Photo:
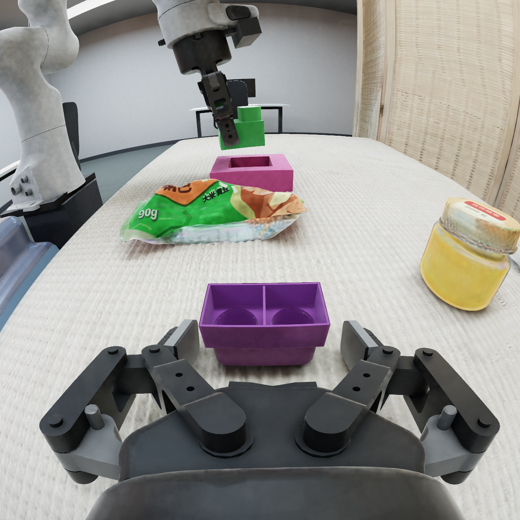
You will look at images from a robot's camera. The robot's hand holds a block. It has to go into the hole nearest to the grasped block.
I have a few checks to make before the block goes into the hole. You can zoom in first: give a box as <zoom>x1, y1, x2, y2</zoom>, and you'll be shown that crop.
<zoom>200, 80, 310, 190</zoom>
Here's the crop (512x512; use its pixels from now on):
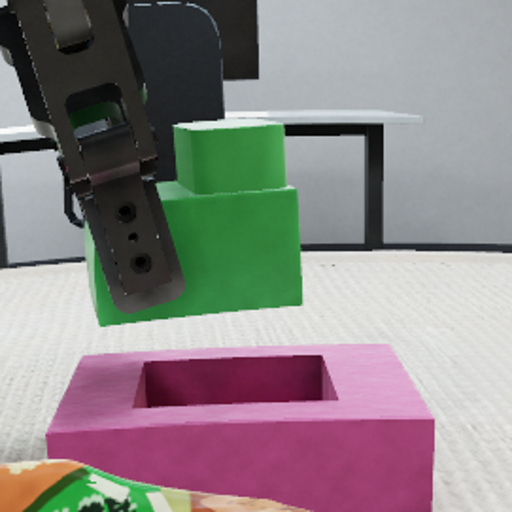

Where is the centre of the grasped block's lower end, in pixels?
(189, 297)

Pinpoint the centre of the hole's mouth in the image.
(234, 378)

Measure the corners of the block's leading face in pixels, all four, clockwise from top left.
(89, 293), (266, 274), (303, 305), (99, 327)

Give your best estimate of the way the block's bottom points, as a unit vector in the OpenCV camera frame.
[0.05, 0.80, 0.60]

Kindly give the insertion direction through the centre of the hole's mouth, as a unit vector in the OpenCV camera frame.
[0.02, 0.80, 0.59]

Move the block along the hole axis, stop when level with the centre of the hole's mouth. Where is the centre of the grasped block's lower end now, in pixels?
(193, 381)

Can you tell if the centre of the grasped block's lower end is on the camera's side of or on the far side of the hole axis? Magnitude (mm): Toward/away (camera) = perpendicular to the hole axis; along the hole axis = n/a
Can't tell exactly from this view: probably between 5.0 mm to the camera's side and 6.0 mm to the far side. I'd look again from closer, or from another side.

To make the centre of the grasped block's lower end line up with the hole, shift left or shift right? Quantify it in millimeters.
13.8 mm right

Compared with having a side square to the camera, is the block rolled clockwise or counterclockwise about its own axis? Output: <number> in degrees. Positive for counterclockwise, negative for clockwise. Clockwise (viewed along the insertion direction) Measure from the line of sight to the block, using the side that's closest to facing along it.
6

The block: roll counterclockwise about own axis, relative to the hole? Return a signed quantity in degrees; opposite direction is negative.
8

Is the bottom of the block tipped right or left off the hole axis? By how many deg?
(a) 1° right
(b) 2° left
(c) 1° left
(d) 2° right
d

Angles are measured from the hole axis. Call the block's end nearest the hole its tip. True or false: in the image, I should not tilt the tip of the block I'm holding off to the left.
False
